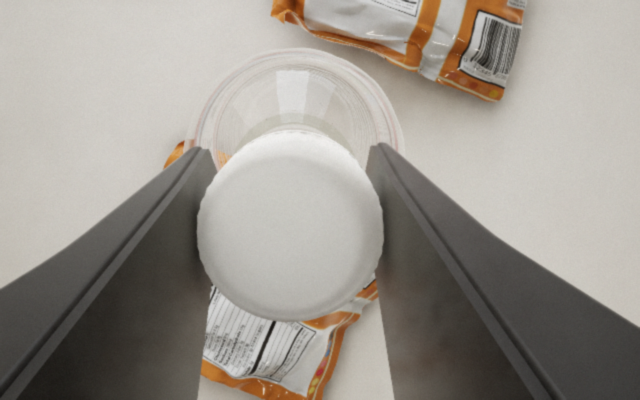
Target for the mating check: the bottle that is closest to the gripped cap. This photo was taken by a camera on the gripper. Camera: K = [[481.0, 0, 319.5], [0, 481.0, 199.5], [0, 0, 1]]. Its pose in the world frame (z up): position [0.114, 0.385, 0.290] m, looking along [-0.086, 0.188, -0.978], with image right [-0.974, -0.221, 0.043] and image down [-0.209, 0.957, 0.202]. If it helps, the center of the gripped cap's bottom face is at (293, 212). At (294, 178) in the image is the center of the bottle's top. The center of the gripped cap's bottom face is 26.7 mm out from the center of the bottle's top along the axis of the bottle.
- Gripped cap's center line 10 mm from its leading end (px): (291, 228)
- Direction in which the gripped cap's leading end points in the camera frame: [-0.04, -0.23, 0.97]
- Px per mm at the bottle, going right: 4.4
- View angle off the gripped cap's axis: 15 deg
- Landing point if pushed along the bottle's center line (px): (294, 185)

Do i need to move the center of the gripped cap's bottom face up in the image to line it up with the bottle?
Yes

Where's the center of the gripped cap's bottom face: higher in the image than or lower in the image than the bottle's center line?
Lower

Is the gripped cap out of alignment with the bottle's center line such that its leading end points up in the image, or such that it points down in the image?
Up

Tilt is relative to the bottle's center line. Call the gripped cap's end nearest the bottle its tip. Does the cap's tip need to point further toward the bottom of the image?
Yes

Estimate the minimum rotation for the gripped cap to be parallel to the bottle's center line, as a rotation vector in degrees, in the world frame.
[2, 0, 0]

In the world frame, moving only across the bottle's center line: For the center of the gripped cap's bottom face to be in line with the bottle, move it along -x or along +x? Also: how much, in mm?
+x, 0.4 mm

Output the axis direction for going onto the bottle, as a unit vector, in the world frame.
[0.00, 0.00, -1.00]
